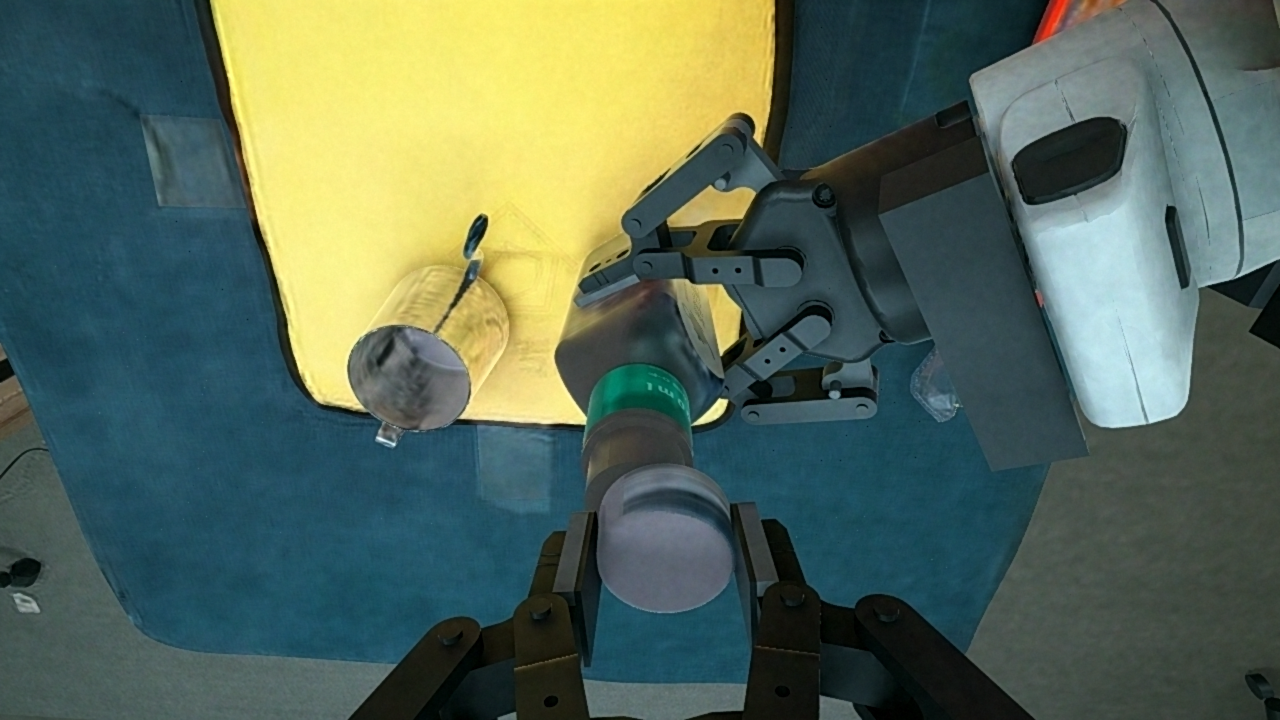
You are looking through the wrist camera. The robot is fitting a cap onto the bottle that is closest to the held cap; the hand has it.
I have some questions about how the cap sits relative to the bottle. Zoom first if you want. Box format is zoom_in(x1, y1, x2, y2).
zoom_in(580, 370, 840, 630)
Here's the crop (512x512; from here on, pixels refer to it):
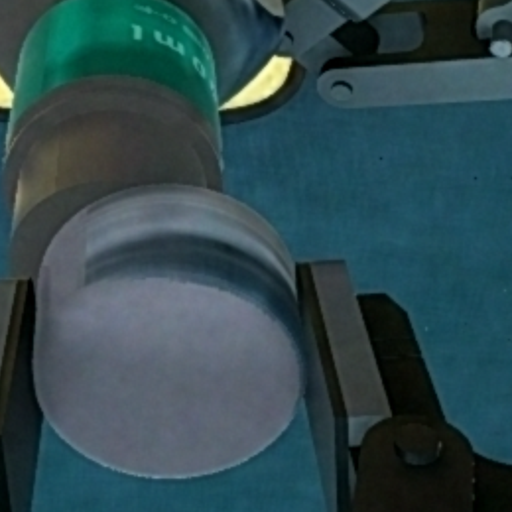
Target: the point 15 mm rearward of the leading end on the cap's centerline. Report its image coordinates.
(169, 357)
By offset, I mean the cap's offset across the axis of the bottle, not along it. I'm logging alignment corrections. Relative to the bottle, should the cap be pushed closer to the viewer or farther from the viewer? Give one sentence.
It should be pushed closer to the viewer.
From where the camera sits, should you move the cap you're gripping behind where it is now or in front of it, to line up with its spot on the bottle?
In front
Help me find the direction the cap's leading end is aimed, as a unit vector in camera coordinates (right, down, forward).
[0.01, -0.45, 0.89]
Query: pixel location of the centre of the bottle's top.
(110, 264)
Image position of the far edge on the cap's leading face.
(163, 384)
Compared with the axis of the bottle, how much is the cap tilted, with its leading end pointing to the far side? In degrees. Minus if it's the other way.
1
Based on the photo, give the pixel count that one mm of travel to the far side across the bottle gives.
5.0
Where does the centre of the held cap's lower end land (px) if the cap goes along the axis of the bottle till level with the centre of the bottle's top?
(166, 273)
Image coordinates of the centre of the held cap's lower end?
(166, 287)
